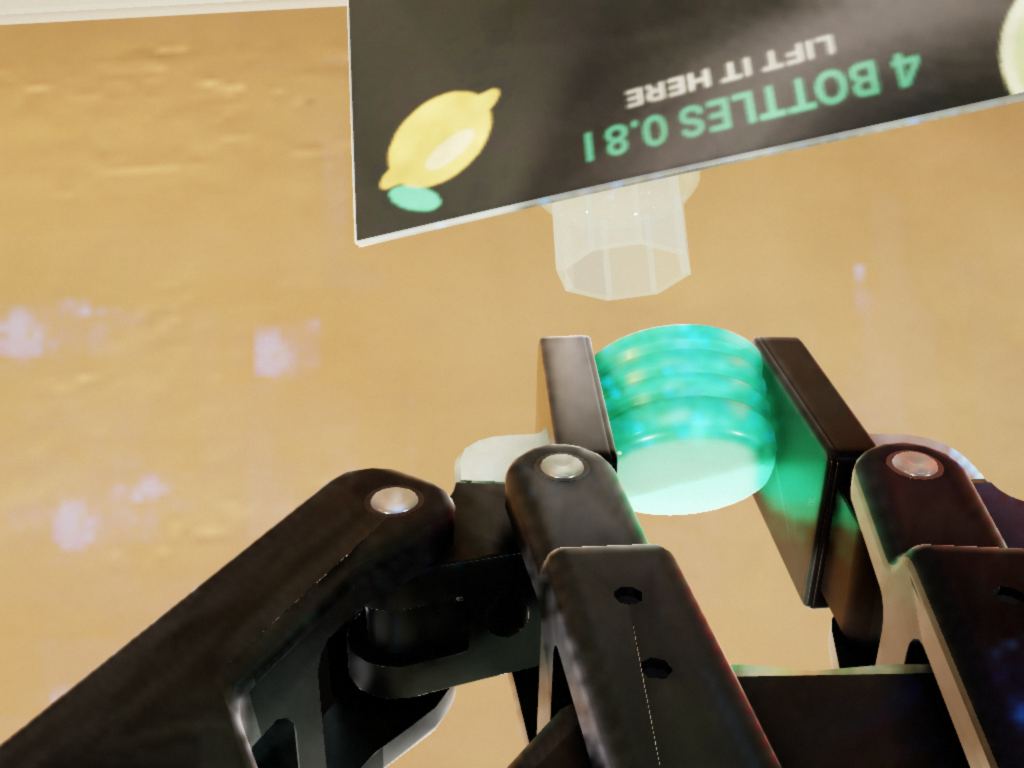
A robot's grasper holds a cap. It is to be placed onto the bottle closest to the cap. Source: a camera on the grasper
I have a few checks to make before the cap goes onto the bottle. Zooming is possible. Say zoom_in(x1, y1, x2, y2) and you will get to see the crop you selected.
zoom_in(440, 180, 890, 630)
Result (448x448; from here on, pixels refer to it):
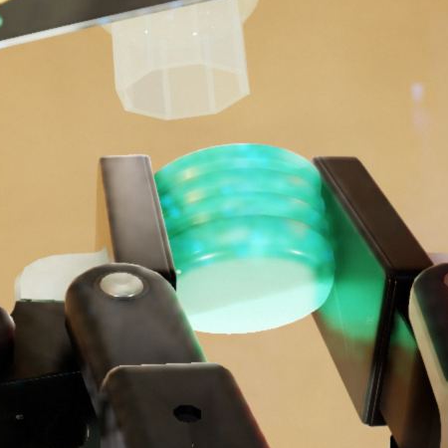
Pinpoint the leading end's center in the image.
(230, 191)
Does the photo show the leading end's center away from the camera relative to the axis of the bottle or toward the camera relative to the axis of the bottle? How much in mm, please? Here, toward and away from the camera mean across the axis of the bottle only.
1.7 mm toward
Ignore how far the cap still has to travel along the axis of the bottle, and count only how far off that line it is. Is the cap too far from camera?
No
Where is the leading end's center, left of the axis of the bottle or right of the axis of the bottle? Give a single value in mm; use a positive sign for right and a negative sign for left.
5.5
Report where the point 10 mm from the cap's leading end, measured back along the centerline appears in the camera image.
(238, 252)
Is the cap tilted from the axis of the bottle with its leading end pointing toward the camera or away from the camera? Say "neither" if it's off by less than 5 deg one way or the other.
Away
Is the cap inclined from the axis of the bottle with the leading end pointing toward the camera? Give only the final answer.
No
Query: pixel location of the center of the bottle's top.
(183, 91)
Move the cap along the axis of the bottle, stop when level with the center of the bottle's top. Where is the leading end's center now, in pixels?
(219, 82)
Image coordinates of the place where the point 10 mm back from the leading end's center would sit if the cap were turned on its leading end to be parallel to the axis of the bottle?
(237, 258)
